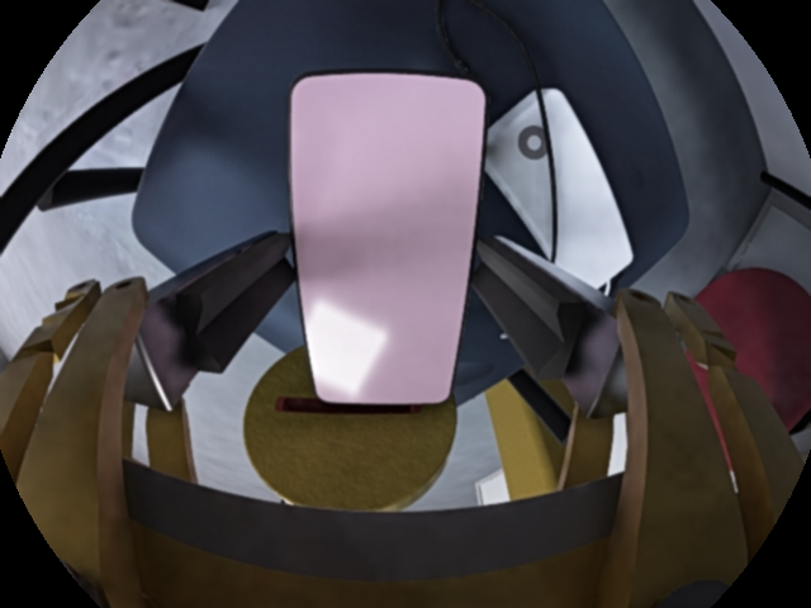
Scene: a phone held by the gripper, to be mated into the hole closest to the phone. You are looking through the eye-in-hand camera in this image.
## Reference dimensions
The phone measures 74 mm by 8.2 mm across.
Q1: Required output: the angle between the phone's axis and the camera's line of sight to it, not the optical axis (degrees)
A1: 43°
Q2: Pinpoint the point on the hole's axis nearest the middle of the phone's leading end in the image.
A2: [343, 402]
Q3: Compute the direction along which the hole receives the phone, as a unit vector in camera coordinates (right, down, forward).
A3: [0.01, 0.80, 0.59]
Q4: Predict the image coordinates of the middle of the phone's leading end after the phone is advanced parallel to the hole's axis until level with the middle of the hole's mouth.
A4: [383, 405]
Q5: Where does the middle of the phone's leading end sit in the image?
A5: [383, 401]
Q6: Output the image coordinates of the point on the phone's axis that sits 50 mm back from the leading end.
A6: [382, 323]
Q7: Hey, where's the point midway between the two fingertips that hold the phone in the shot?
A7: [383, 250]
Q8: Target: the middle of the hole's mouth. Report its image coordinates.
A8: [345, 406]
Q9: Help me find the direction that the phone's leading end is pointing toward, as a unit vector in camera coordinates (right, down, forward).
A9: [-0.04, 0.88, 0.46]
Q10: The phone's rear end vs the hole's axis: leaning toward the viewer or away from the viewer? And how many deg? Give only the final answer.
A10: Away, 8°
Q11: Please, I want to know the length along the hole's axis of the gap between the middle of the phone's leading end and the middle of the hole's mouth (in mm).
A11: 4 mm
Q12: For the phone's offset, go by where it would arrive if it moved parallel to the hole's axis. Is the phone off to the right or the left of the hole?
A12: It's off to the right.
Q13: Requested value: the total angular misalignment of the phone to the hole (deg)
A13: 9°
